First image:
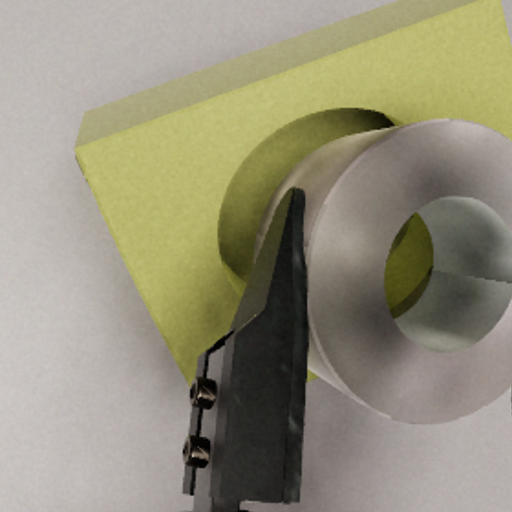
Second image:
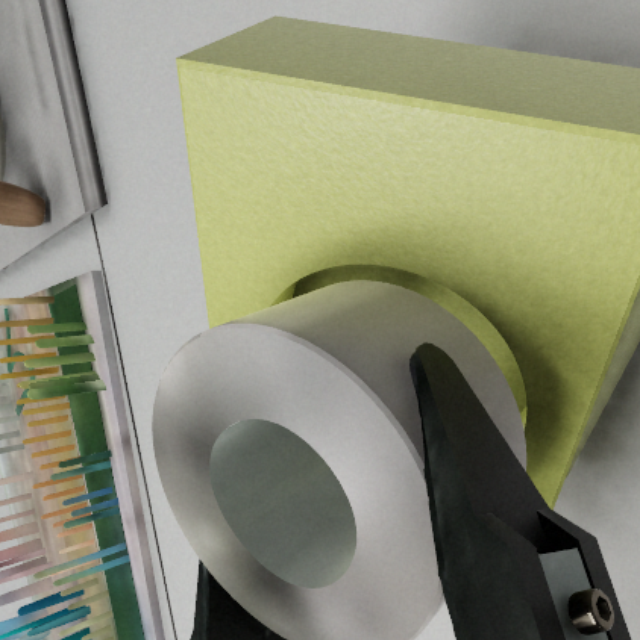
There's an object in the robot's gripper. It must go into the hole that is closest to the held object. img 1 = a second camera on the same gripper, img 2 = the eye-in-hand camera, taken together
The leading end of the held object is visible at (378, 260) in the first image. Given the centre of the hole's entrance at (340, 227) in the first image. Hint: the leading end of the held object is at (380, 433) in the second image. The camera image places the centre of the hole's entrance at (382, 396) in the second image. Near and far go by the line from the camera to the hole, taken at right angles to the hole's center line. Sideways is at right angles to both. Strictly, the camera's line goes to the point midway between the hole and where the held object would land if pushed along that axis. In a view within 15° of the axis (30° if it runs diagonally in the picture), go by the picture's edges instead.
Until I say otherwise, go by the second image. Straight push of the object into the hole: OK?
No. Tilt the object's back end 18° right and 6° away from the camera, pivoting on its leading end. Move the object 3.3 mm left and 4.2 mm away from the camera. Then guide it straight in.
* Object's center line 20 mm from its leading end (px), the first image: (421, 268)
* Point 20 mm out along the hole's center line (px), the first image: (369, 258)
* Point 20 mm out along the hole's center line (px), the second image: (352, 453)
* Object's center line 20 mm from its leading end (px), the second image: (322, 475)
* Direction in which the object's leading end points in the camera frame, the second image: [0.56, -0.40, 0.73]
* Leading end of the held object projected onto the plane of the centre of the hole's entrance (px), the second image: (402, 390)
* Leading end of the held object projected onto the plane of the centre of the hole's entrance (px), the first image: (355, 236)
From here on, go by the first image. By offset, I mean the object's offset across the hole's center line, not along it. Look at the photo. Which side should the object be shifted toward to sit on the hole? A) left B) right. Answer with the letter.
A
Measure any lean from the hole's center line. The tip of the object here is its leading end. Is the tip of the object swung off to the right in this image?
No.
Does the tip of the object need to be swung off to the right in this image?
Yes.
